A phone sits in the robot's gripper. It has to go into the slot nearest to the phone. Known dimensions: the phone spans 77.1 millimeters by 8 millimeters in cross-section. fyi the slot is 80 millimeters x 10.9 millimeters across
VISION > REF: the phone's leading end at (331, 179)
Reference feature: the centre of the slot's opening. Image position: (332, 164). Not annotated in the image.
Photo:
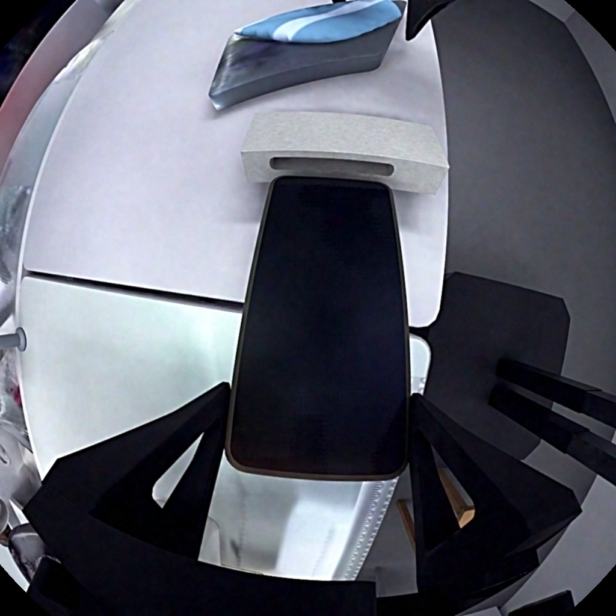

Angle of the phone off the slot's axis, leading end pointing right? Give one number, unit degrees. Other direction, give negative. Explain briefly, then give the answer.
Leading end at (331, 179)
50 mm back along its center line: (329, 239)
If it were straight, that would be at (331, 242)
The difference has a component of 1.7 px left
At about 1.88 px/mm, that's 1.7 / 1.88 = 0.9 mm
Its back end leans asin(0.9 / 50) = 1° that way, so its leading end points right
Final answer: 1

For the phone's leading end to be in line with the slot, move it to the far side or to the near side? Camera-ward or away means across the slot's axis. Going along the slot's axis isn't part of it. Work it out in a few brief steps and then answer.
Leading end at (331, 179), slot at (332, 164)
Gap along the axis ≈ 6.3 mm
Pushed straight in, it lands at (331, 173)
Its miss has a component of 8.4 px to the far side
Scale that way ≈ 1.14 px/mm
Offset = 8.4 / 1.14 = 7.4 mm
Final answer: Near side

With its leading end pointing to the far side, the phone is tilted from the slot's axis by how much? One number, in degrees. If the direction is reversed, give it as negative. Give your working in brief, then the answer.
Leading end at (331, 179)
50 mm back along its center line: (329, 239)
If it were straight, that would be at (331, 242)
The difference has a component of 2.8 px to the near side
At about 1.06 px/mm, that's 2.8 / 1.06 = 2.6 mm
Its back end leans asin(2.6 / 50) = 3° that way, so its leading end points to the far side
Final answer: 3

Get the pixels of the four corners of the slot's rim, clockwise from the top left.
(268, 157), (395, 164), (391, 176), (270, 169)

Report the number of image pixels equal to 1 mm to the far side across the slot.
1.2

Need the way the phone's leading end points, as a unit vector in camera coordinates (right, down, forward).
[0.07, -0.91, 0.40]
